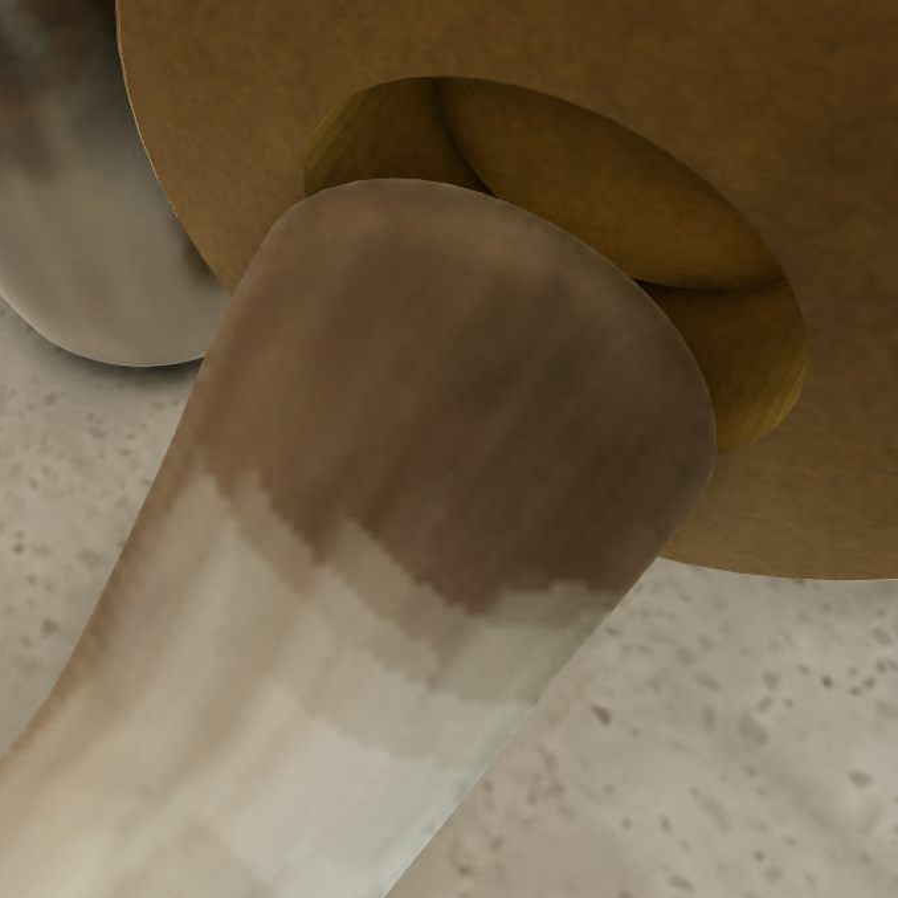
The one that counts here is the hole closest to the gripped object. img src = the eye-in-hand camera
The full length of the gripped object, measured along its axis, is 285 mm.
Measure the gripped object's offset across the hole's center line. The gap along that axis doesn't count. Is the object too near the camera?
No
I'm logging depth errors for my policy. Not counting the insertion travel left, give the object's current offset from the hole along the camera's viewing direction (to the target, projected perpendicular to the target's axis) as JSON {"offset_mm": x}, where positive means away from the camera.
{"offset_mm": 1.8}
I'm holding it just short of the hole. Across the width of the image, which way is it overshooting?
To the left.
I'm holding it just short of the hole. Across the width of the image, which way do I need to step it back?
To the right.
